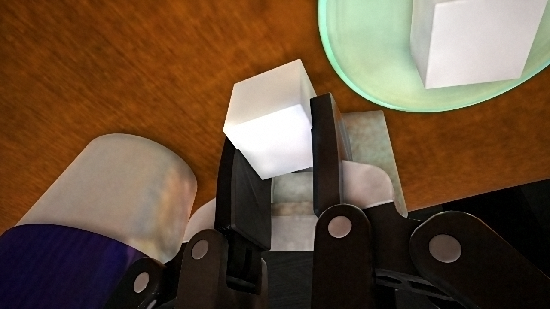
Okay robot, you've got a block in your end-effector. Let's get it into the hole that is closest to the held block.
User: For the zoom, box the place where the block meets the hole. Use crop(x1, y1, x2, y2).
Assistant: crop(230, 70, 400, 240)
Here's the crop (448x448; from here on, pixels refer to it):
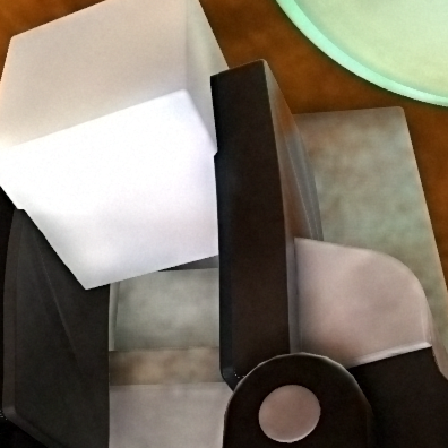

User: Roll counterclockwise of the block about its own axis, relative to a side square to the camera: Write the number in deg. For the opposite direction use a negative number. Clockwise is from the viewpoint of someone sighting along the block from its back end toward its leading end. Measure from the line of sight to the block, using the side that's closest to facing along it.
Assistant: -21

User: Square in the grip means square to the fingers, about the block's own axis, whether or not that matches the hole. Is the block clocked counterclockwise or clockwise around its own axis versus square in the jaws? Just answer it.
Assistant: Counterclockwise

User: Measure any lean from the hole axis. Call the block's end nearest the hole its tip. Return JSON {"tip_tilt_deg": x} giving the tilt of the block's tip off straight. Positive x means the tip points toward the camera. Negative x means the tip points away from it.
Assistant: {"tip_tilt_deg": 3}

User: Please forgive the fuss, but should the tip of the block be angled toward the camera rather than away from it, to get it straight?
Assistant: No

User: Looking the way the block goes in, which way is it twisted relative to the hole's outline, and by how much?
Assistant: Counterclockwise, 2°

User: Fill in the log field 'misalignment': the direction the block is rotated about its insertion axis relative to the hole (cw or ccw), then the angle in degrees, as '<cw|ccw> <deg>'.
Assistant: ccw 2

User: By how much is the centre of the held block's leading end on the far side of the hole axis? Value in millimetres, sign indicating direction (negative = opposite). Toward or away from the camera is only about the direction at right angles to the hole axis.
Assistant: 0

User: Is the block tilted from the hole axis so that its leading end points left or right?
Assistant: Right

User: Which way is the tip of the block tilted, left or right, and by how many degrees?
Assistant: Right, 15 degrees

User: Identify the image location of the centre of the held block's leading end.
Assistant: (168, 201)

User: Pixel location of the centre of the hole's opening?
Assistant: (184, 275)

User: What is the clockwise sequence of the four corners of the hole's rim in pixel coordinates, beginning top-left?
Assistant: (106, 218), (268, 207), (277, 344), (90, 351)

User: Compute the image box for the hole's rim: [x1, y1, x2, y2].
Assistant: [90, 207, 277, 351]

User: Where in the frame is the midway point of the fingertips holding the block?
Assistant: (155, 157)

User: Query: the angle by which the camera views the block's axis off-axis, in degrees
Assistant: 50°

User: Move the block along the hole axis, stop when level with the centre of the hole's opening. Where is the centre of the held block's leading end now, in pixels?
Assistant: (182, 277)

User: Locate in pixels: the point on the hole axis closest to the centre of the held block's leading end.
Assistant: (169, 199)

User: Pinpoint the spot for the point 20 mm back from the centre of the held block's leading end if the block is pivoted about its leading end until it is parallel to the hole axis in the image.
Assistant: (145, 79)
